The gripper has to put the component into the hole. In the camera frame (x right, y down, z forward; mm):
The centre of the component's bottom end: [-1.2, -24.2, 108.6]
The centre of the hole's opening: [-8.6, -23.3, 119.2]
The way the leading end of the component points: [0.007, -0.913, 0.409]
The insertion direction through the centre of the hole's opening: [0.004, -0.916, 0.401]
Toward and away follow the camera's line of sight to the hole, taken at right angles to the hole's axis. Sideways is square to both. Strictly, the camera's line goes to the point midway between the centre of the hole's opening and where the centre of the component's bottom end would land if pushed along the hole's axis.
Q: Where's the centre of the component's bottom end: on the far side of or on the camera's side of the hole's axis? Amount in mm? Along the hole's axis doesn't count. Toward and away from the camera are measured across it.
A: camera's side, 10.5 mm
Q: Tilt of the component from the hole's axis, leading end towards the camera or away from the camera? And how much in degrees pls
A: 0°
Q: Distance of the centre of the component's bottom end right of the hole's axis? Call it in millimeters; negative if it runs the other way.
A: +6.9
